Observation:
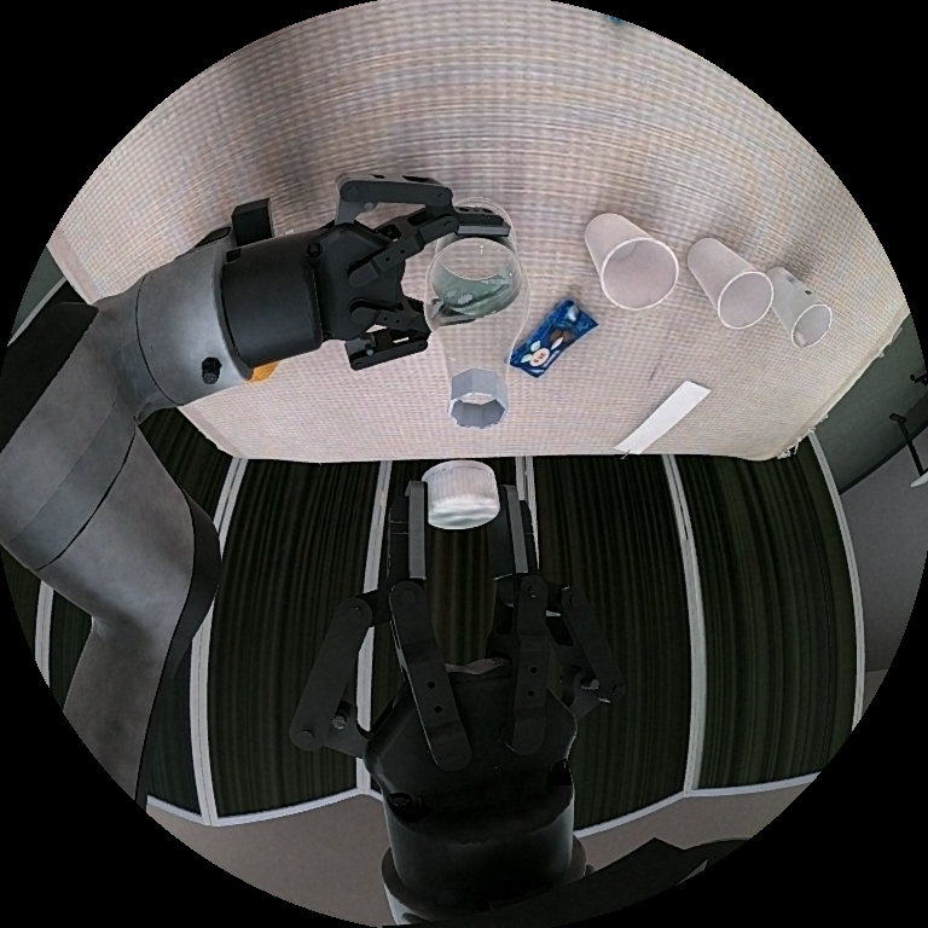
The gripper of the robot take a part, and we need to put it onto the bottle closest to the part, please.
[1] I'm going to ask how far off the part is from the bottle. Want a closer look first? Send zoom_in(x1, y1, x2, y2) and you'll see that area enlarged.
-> zoom_in(370, 360, 560, 550)
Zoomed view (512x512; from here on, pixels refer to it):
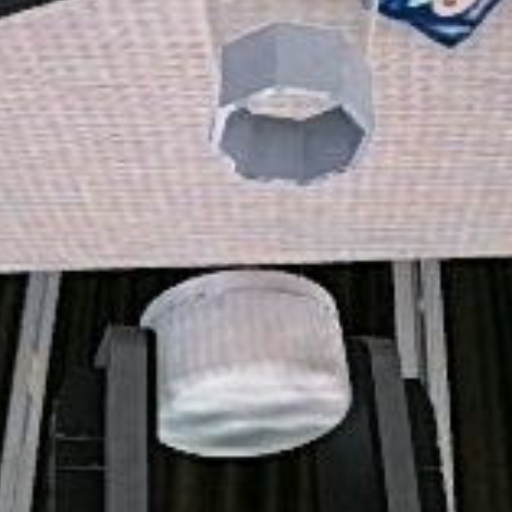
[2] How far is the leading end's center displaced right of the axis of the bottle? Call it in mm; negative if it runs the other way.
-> -8
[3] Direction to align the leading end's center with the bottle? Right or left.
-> Right
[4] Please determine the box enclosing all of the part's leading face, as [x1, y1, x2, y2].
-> [140, 268, 335, 369]
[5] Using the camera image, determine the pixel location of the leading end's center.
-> (238, 323)
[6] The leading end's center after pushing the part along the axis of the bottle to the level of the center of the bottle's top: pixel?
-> (242, 200)
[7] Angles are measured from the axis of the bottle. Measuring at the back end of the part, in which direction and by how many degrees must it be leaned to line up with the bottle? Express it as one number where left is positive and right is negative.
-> +7°
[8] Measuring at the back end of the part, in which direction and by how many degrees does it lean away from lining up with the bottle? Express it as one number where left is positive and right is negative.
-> -7°
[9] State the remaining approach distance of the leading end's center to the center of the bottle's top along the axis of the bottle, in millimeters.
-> 24 mm
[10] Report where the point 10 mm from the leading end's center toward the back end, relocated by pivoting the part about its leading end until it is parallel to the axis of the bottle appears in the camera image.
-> (236, 382)
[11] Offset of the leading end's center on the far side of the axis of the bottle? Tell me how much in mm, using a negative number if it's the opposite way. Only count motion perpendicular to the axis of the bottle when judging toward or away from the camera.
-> 17
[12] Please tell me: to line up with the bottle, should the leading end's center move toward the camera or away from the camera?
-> Toward
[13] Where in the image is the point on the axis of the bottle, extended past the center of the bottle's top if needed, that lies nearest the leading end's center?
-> (290, 272)
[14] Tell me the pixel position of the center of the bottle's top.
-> (291, 139)
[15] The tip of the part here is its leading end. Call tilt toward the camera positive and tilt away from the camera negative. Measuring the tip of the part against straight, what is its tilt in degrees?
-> -5°
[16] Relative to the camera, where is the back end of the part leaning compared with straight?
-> Toward the camera
